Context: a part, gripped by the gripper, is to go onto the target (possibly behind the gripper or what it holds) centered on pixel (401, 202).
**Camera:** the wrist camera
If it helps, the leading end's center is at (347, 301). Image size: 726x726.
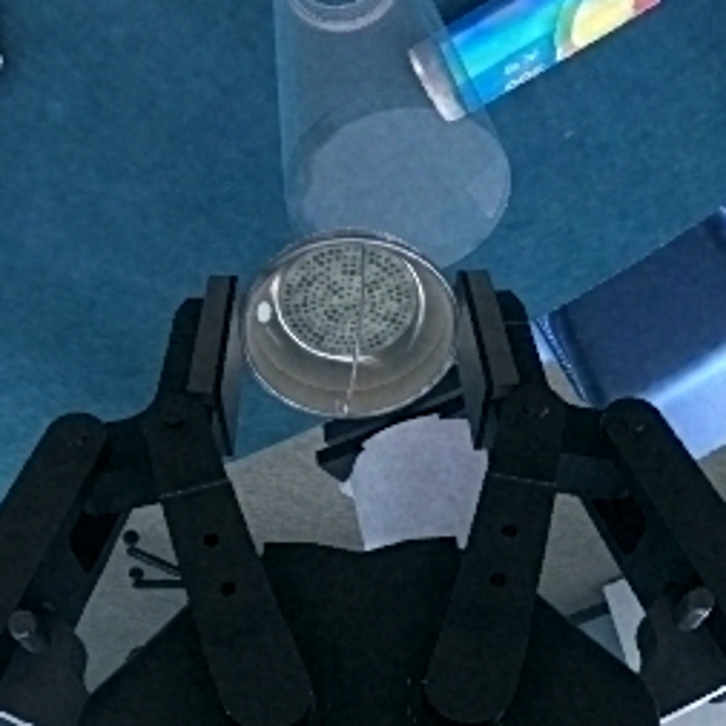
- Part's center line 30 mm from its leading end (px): (352, 375)
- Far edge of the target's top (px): (413, 278)
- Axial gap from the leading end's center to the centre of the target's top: 39.1 mm
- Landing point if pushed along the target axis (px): (332, 199)
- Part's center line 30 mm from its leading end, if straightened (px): (363, 401)
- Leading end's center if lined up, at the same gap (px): (427, 302)
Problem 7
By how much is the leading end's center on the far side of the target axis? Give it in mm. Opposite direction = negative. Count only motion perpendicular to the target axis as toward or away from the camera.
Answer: -6.4
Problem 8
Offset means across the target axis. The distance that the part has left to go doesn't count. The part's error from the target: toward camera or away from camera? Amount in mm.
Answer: Toward camera, 6.4 mm.
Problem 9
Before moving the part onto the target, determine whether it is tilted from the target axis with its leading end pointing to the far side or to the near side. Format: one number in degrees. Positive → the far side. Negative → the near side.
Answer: 17
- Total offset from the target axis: 20.2 mm
